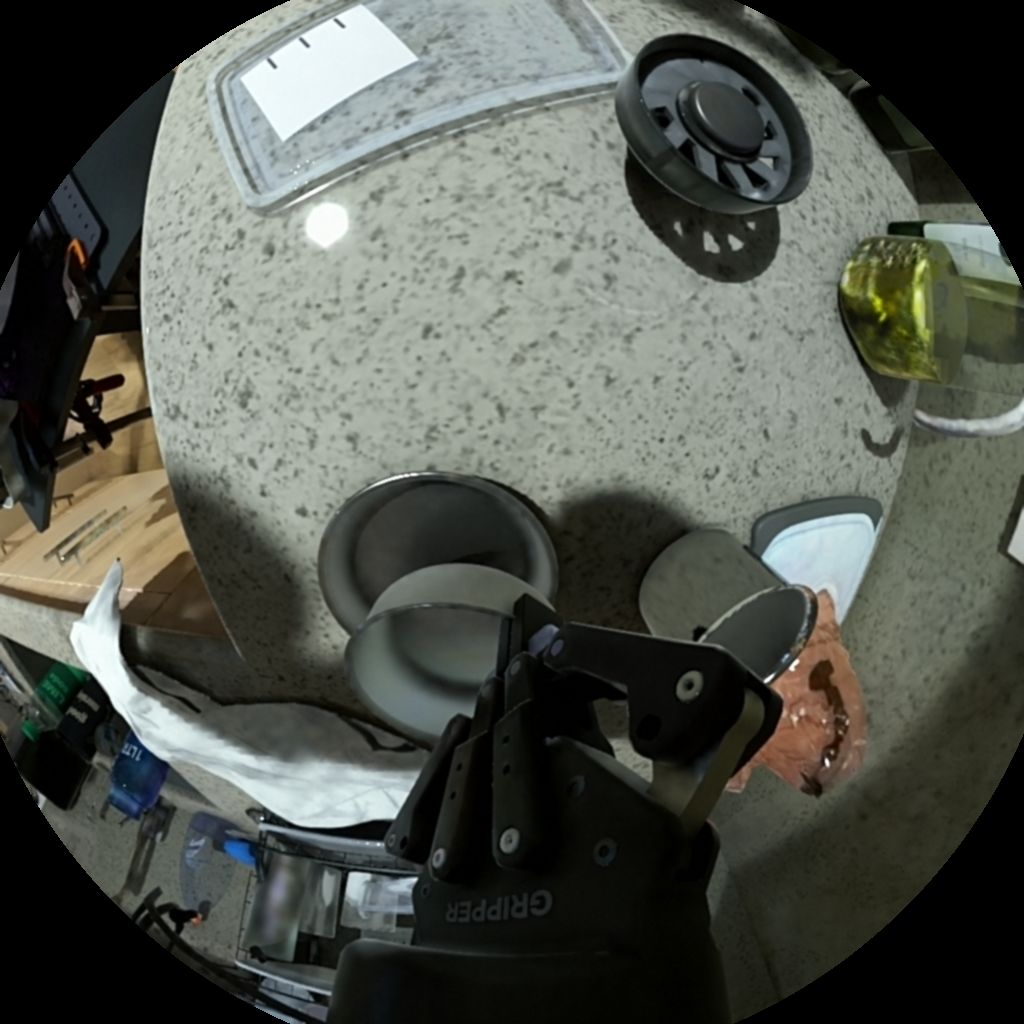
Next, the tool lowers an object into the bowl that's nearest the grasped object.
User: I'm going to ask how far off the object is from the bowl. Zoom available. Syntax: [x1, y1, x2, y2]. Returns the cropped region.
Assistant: [330, 410, 780, 860]
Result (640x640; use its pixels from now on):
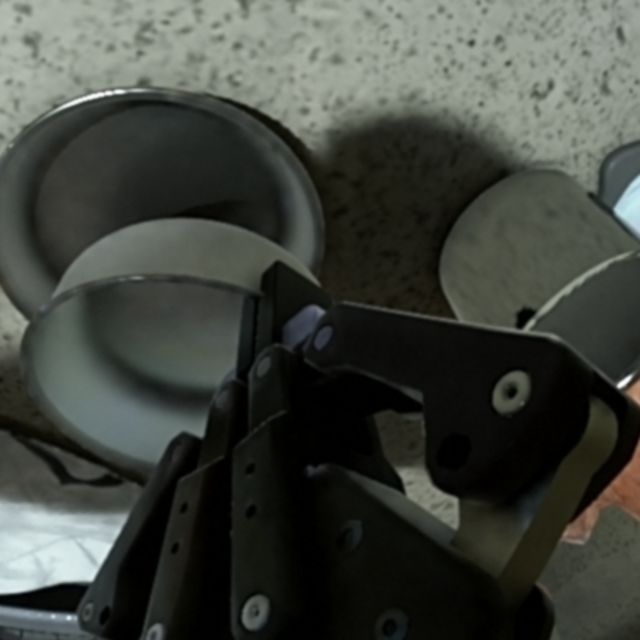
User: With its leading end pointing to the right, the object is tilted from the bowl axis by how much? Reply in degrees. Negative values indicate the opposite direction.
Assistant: 6.7
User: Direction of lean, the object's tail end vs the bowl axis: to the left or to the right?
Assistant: left
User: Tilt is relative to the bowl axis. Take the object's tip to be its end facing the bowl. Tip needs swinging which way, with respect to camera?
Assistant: Away from the camera.
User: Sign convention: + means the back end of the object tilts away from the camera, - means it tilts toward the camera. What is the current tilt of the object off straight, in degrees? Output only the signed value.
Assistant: +2.2
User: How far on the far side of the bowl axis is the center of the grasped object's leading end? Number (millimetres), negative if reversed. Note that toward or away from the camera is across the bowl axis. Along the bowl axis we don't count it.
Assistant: 18.1
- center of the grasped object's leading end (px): (196, 315)
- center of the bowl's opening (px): (150, 256)
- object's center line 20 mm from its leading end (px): (190, 354)
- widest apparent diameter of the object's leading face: 237 px
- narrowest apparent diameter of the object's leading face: 168 px
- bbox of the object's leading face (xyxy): [80, 217, 317, 388]
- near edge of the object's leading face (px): (203, 218)
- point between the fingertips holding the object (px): (287, 292)
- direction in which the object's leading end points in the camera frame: [0.02, -0.45, 0.89]
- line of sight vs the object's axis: 45.1°
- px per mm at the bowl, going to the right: 2.6
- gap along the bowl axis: 12.1 mm
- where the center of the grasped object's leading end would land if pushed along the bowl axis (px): (196, 295)
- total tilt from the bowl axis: 7.1°
